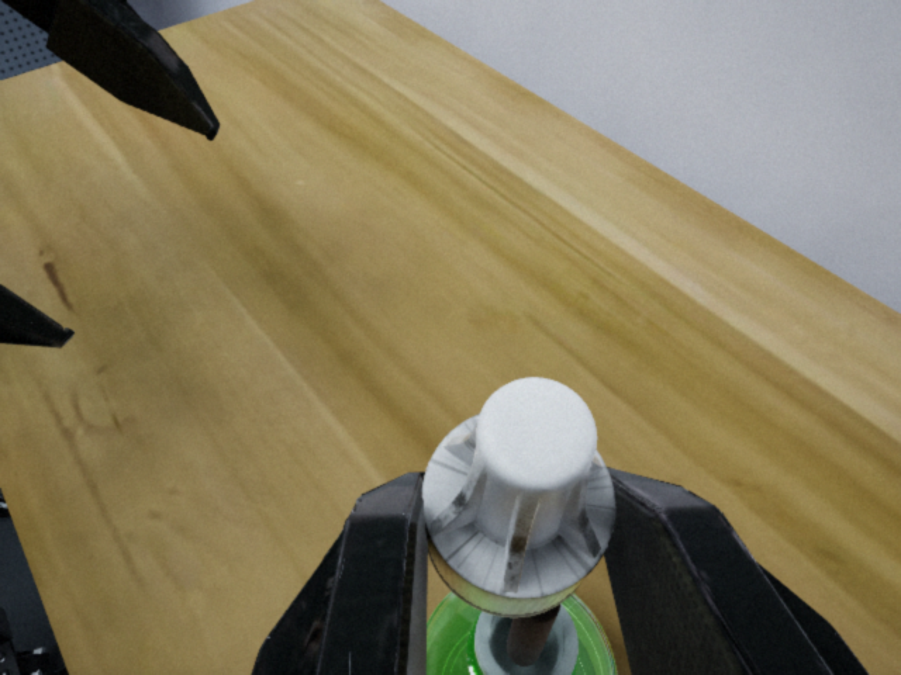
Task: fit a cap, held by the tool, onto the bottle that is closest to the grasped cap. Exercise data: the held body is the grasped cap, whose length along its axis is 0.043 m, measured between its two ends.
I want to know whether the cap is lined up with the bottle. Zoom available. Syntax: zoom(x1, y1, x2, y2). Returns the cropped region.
zoom(360, 365, 670, 675)
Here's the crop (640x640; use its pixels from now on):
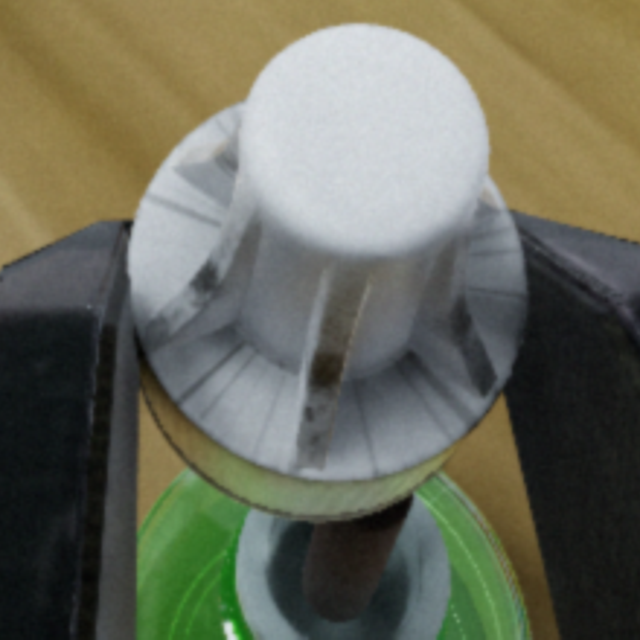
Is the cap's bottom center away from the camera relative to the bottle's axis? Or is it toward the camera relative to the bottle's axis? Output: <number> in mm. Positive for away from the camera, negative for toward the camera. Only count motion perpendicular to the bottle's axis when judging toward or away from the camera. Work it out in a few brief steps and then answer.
Bottom at (308, 329), bottle at (371, 484)
Gap along the axis ≈ 6.8 mm
Pushed straight on, it lands at (303, 362)
Its miss has a component of 95.9 px away from the camera
Scale that way ≈ 11.99 px/mm
Offset = 95.9 / 11.99 = 8.0 mm
Answer: 8.0
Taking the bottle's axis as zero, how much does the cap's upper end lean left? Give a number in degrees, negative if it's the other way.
-2
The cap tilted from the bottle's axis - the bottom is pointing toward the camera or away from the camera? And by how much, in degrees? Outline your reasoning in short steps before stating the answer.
If it were straight, the cap would be seen about 24° from end-on
It's seen about 15° from end-on
Its upper end leans 24 - 15 = 9° toward the camera, so its bottom points away from the camera
Answer: Away, 9°
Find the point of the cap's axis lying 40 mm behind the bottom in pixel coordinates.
(361, 146)
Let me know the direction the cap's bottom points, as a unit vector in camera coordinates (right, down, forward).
[0.01, 0.50, 0.86]
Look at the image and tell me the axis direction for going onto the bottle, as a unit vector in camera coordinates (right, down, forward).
[0.00, 0.64, 0.77]
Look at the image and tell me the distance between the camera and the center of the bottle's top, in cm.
11.5 cm
